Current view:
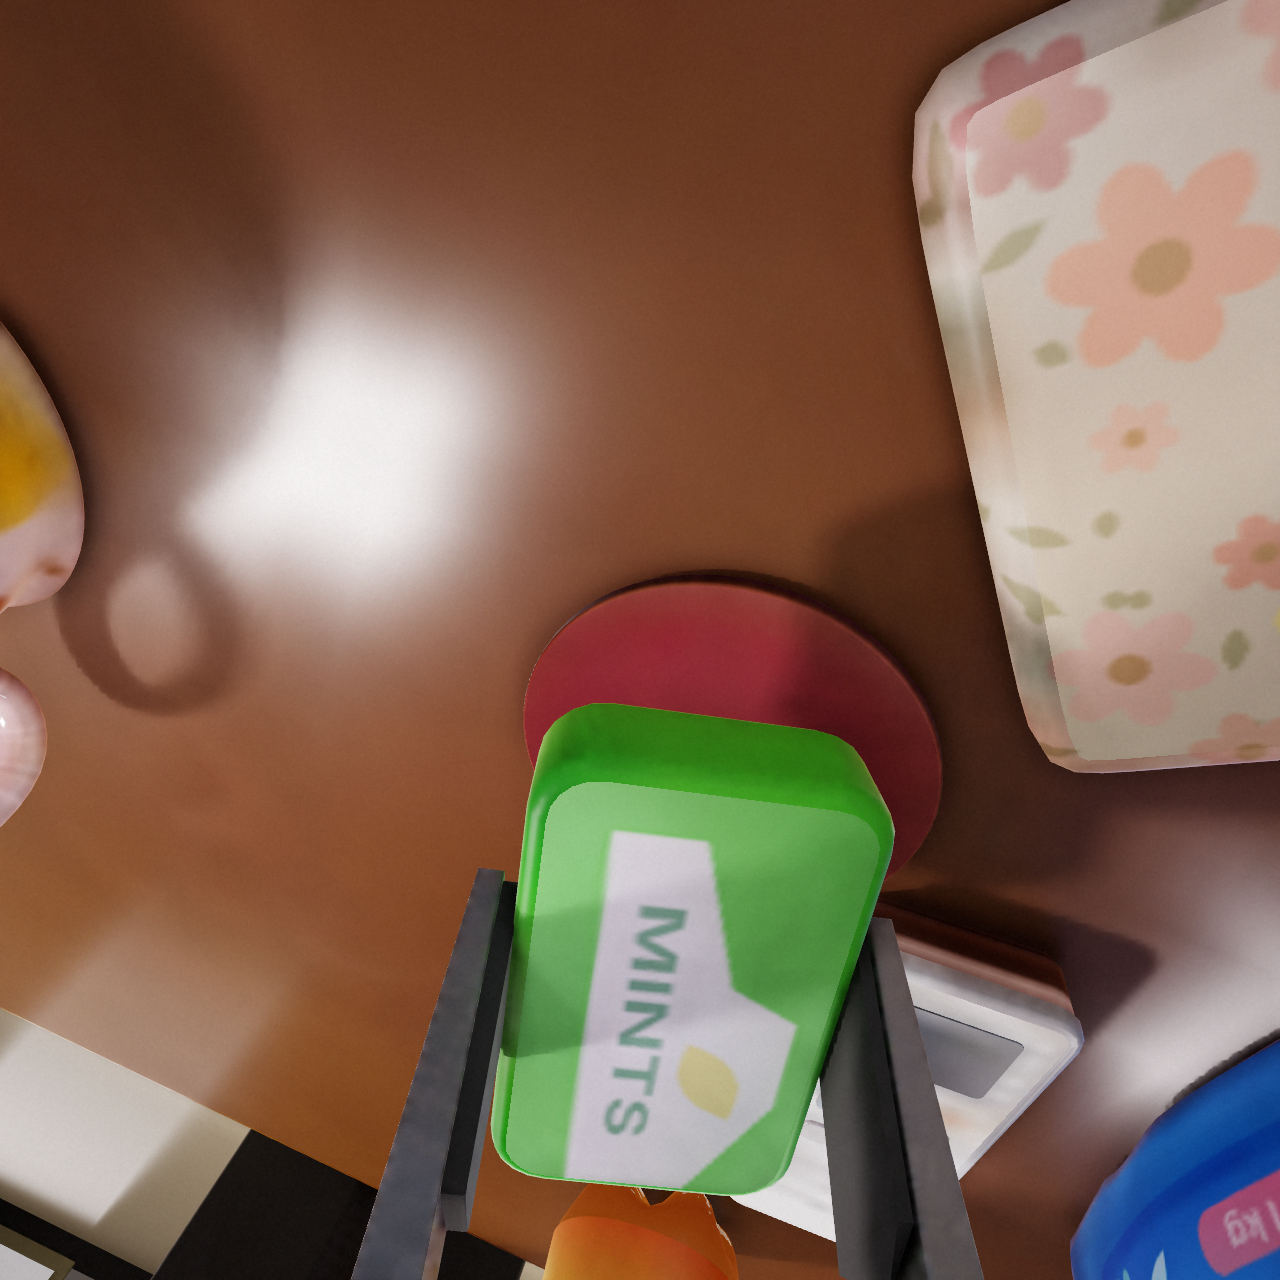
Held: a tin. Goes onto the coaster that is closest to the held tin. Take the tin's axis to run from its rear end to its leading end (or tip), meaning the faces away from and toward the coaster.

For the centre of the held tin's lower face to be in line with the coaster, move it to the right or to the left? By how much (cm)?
right, 0.03 cm

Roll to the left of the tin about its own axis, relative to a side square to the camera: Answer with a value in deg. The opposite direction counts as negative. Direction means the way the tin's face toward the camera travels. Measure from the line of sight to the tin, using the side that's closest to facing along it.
-12

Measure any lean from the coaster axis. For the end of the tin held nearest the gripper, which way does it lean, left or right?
right

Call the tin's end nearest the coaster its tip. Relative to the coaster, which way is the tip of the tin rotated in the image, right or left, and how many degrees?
Left, 14 degrees

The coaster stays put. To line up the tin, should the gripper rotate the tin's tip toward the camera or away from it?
Rotate the tip 14° toward the camera.
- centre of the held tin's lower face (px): (670, 921)
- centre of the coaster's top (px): (717, 769)
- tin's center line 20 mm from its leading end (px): (675, 1013)
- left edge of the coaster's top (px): (521, 706)
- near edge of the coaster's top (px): (771, 591)
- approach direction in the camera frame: [0.28, -0.52, 0.81]
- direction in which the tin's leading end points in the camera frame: [0.00, -0.38, 0.93]
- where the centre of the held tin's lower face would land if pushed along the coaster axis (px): (716, 769)
